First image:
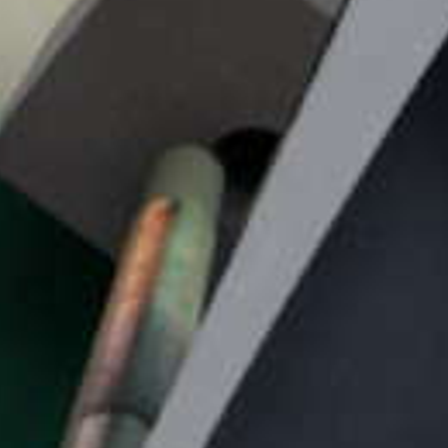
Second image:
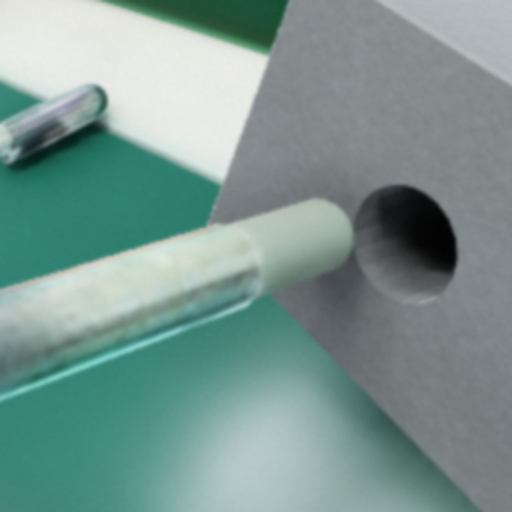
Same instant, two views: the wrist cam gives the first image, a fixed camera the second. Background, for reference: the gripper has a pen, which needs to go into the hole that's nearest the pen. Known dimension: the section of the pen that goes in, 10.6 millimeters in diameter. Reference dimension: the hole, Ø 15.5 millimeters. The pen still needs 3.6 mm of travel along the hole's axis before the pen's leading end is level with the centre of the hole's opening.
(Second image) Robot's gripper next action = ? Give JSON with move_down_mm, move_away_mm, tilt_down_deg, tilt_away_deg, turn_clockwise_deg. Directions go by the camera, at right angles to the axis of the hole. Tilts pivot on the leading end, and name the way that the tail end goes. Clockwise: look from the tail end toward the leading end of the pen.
{"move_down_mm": 4.4, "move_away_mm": -7.6, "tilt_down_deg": -1, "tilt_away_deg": -1, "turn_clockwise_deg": 0}
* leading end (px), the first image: (189, 174)
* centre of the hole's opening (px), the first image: (254, 180)
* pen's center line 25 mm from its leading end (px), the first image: (166, 263)
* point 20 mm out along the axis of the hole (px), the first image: (242, 246)
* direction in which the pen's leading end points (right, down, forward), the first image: [0.14, -0.49, 0.86]
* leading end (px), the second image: (328, 232)
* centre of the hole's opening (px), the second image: (401, 244)
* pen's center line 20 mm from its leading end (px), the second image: (216, 270)
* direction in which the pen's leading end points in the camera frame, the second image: [0.82, -0.25, 0.52]
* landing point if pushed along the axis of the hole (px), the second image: (346, 226)
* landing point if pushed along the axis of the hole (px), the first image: (192, 163)

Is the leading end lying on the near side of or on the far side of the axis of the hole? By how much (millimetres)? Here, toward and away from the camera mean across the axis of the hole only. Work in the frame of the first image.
0.5 mm to the near side
